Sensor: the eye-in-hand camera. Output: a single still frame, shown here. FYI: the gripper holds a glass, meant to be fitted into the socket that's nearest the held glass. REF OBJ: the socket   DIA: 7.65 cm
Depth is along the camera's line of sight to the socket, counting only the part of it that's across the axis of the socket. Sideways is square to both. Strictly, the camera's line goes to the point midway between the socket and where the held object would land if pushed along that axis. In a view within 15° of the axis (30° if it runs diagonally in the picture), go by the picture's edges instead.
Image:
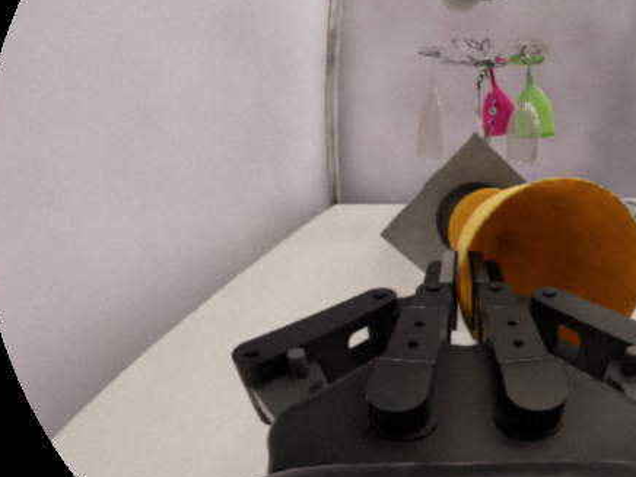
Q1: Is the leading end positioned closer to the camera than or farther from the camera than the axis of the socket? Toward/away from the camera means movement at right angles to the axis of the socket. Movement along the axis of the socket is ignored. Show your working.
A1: Leading end at (490, 230), socket at (474, 221)
Gap along the axis ≈ 27.9 mm
Pushed straight in, it lands at (486, 222)
Its miss has a component of 5.6 px farther from the camera
Scale that way ≈ 0.98 px/mm
Offset = 5.6 / 0.98 = 5.7 mm
So: Farther

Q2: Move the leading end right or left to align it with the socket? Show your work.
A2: Leading end at (490, 230), socket at (474, 221)
Gap along the axis ≈ 27.9 mm
Pushed straight in, it lands at (486, 222)
Its miss has a component of 10.1 px right
Scale that way ≈ 1.03 px/mm
Offset = 10.1 / 1.03 = 9.8 mm
So: Left

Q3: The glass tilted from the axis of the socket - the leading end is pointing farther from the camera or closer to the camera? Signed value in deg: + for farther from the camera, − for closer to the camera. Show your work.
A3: Leading end at (490, 230)
50 mm back along its center line: (502, 239)
If it were straight, that would be at (501, 250)
The difference has a component of 9.7 px closer to the camera
At about 1.23 px/mm, that's 9.7 / 1.23 = 7.9 mm
Its tail end leans asin(7.9 / 50) = 9° that way, so its leading end points farther from the camera
So: 9

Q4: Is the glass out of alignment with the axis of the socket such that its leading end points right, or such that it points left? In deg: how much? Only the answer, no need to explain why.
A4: Left, 5°
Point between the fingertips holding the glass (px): (463, 275)
